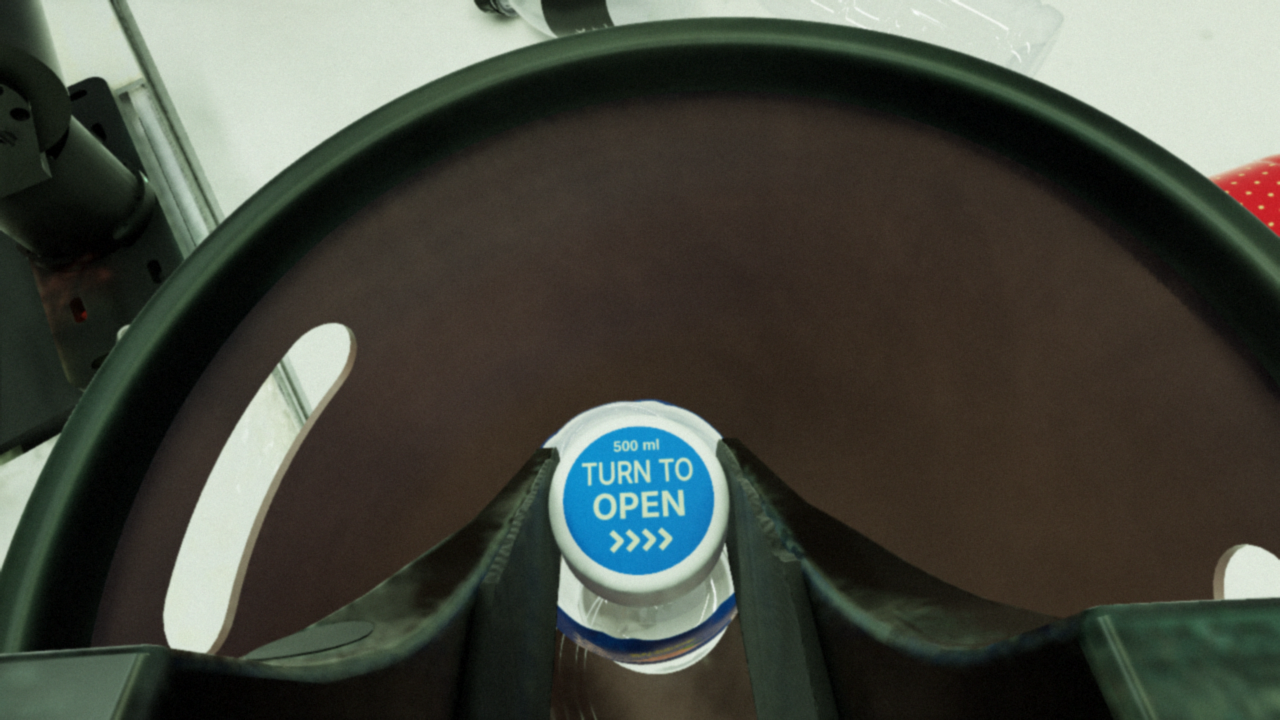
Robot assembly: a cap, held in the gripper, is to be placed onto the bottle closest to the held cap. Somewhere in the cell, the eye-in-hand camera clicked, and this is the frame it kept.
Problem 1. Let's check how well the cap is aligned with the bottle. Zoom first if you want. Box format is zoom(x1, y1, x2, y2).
zoom(380, 250, 850, 720)
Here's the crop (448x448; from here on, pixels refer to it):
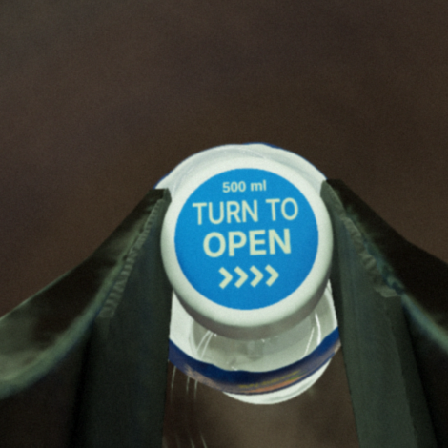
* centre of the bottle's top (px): x=231, y=203
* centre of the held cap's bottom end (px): x=249, y=256
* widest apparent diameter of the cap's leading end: 164 px
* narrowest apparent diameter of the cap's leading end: 161 px
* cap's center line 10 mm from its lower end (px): x=247, y=243
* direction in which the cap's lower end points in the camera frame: [0.04, 0.42, 0.91]
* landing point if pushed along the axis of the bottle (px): x=249, y=257
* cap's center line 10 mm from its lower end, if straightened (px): x=246, y=243
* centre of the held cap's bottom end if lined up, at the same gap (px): x=230, y=201

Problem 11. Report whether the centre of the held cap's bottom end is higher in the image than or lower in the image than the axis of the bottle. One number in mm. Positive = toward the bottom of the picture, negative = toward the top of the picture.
10.8

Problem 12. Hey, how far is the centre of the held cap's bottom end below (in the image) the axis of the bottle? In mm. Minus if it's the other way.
10.8

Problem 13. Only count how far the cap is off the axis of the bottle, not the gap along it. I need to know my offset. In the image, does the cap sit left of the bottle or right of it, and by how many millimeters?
Right of it, 3.6 mm
